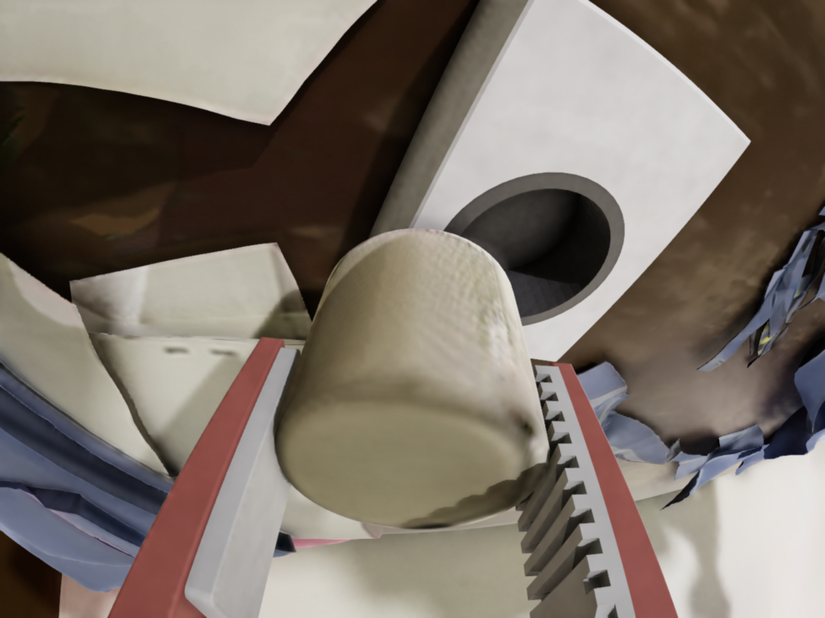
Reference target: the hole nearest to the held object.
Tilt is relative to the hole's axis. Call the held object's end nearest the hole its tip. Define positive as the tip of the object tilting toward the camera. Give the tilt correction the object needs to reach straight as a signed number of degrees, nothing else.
14
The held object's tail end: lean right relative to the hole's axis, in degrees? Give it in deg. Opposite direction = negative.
-5
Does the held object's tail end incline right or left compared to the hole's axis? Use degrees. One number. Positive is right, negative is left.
-5
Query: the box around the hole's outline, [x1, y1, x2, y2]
[447, 188, 610, 318]
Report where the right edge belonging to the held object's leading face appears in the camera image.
(511, 286)
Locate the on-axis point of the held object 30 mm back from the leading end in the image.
(412, 435)
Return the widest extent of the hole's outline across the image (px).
171 px
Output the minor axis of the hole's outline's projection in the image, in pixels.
119 px
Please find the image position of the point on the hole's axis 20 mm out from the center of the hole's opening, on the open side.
(563, 332)
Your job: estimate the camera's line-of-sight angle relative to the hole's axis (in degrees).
48°
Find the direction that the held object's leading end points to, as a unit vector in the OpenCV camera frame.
[0.04, -0.60, 0.80]
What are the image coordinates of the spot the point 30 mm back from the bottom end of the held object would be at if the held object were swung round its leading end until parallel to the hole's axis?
(442, 452)
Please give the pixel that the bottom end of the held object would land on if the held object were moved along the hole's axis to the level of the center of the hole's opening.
(413, 278)
